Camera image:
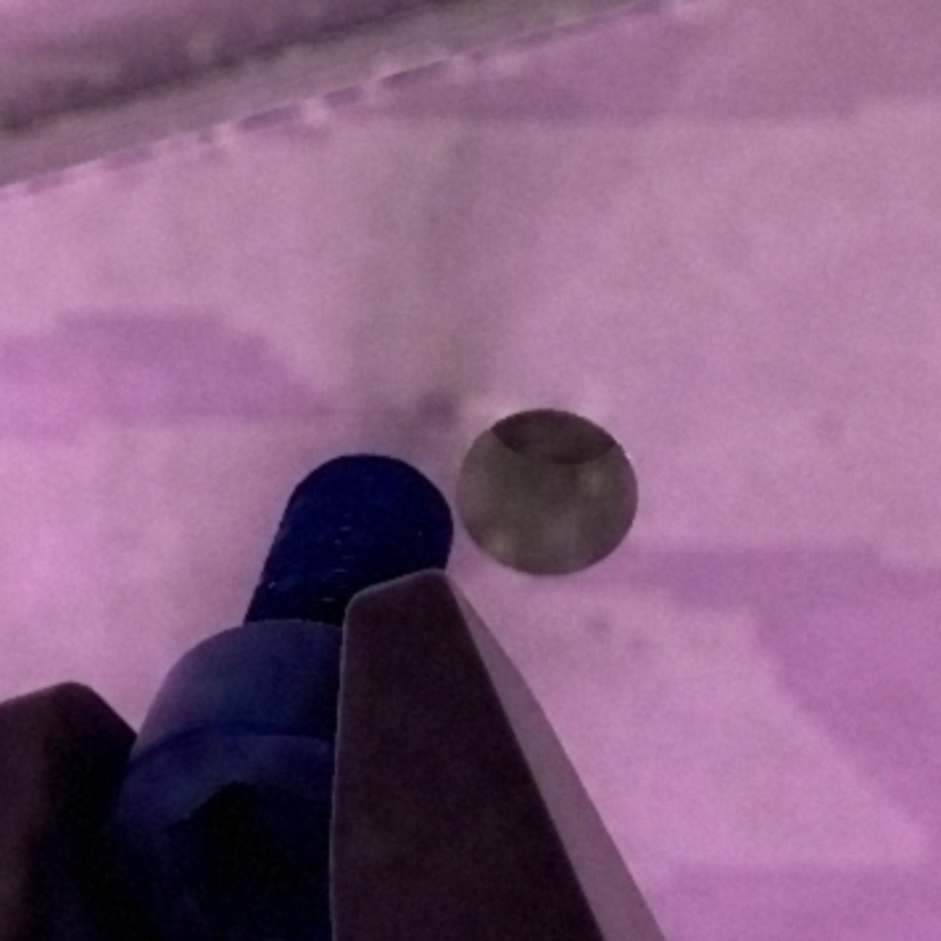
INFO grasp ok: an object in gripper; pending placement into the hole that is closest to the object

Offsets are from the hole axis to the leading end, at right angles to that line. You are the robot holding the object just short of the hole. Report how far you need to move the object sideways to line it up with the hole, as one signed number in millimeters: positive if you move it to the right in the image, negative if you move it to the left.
+8 mm
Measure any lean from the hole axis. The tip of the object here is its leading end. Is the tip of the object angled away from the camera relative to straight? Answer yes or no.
no
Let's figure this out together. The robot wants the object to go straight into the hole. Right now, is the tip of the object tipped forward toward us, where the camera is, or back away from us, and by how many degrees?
Forward toward us, 2 degrees.
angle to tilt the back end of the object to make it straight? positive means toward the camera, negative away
+2°
